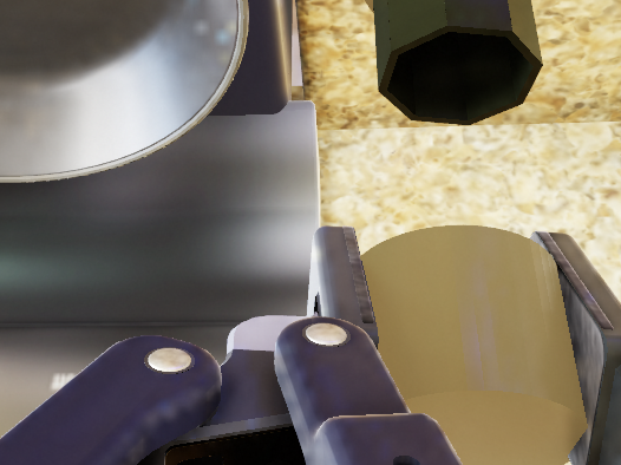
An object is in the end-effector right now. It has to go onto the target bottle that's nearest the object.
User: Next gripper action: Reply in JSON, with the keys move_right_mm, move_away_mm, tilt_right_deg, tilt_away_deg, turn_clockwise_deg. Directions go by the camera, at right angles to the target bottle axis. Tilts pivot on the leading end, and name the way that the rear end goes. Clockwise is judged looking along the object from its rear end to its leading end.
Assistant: {"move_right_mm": 4.7, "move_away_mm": -9.7, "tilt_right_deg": -1, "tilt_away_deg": 4, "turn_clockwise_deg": 0}
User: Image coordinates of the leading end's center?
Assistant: (449, 281)
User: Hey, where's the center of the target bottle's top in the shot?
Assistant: (458, 78)
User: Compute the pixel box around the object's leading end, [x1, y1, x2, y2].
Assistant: [345, 222, 557, 332]
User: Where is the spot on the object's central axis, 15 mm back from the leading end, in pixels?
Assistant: (459, 371)
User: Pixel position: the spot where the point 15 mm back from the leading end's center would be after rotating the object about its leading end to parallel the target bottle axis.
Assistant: (458, 374)
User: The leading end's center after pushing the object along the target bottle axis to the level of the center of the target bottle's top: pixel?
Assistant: (434, 116)
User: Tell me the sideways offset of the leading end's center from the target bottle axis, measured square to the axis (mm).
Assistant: 10.8
